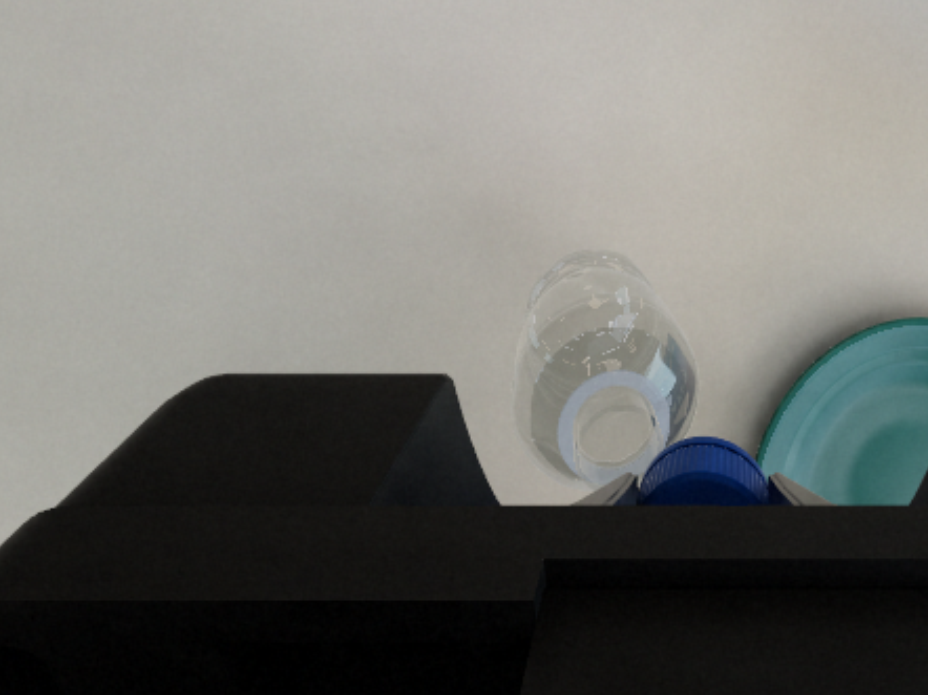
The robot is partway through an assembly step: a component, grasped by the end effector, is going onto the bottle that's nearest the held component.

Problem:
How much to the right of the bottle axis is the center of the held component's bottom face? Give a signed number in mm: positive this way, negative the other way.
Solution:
15.7
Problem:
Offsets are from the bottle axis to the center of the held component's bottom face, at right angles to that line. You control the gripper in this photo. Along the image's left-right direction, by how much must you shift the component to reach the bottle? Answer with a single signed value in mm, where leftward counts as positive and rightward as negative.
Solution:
+15.7 mm
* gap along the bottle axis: 30.4 mm
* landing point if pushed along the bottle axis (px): [678, 438]
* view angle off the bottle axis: 27 degrees
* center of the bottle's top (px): [619, 449]
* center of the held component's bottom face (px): [704, 502]
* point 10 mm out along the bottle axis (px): [623, 469]
